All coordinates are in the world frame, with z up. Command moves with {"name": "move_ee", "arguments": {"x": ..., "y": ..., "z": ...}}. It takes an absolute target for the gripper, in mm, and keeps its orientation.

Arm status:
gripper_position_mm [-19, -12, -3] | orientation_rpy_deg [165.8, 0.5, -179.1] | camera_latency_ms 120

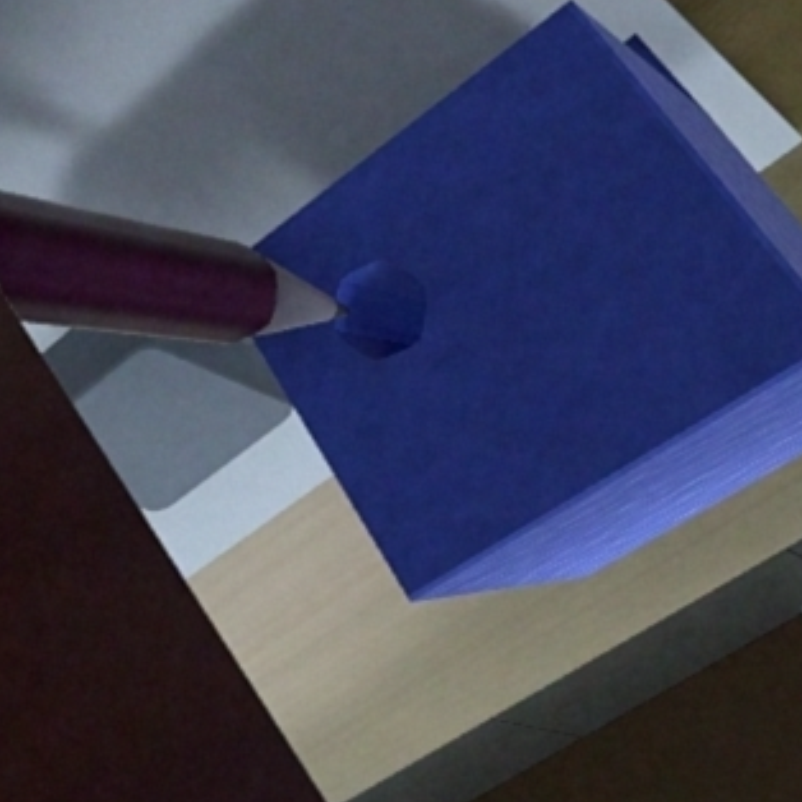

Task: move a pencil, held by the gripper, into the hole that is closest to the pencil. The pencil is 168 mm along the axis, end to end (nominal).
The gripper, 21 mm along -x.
{"name": "move_ee", "arguments": {"x": -40, "y": -12, "z": -3}}

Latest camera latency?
120 ms
